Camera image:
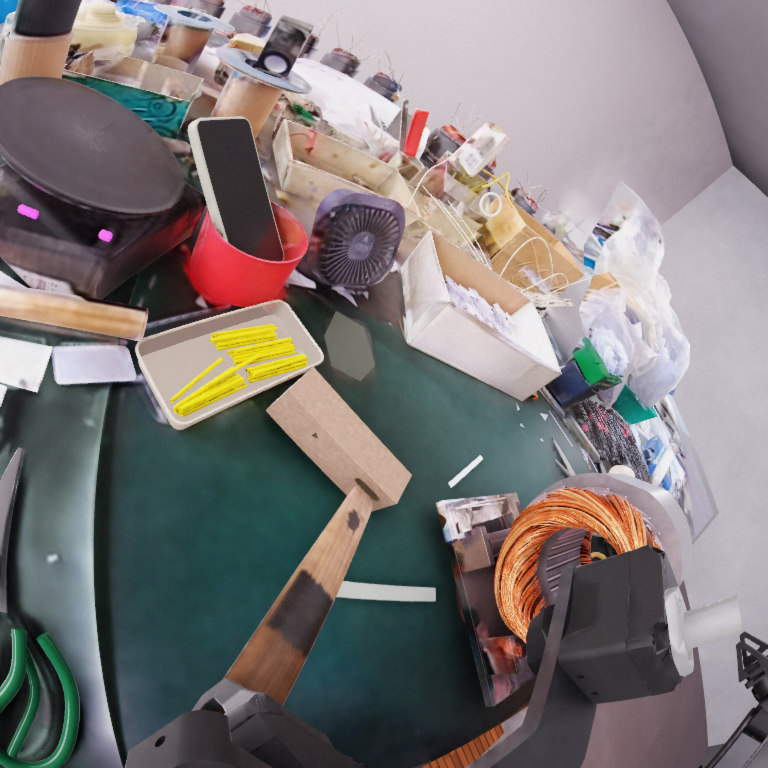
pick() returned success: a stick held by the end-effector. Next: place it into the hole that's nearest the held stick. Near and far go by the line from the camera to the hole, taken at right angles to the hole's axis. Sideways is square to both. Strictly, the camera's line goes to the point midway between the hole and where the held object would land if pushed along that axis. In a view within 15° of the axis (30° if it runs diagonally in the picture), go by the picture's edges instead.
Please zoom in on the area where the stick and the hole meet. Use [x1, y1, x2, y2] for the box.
[300, 440, 430, 570]
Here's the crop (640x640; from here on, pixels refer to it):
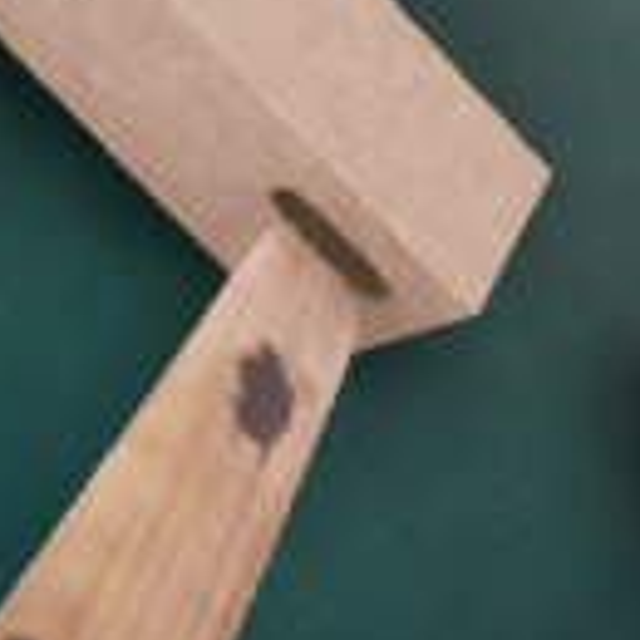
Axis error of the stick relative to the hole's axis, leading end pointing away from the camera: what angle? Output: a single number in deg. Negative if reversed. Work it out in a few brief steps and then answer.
If it were straight, the stick would be seen about 56° from end-on
It's seen about 33° from end-on
Its rear end leans 56 - 33 = 23° nearer to the camera, so its leading end points further from the camera
Answer: +23
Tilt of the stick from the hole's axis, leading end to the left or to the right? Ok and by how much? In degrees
Left, 2°
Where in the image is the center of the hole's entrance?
(331, 245)
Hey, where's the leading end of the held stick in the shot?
(322, 263)
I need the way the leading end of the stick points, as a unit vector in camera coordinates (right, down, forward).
[0.21, -0.22, 0.95]
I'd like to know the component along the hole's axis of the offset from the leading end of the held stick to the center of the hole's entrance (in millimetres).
3.6 mm
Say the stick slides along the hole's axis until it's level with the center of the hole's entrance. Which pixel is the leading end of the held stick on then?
(331, 247)
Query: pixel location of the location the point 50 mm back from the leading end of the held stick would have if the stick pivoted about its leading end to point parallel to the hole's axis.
(170, 510)
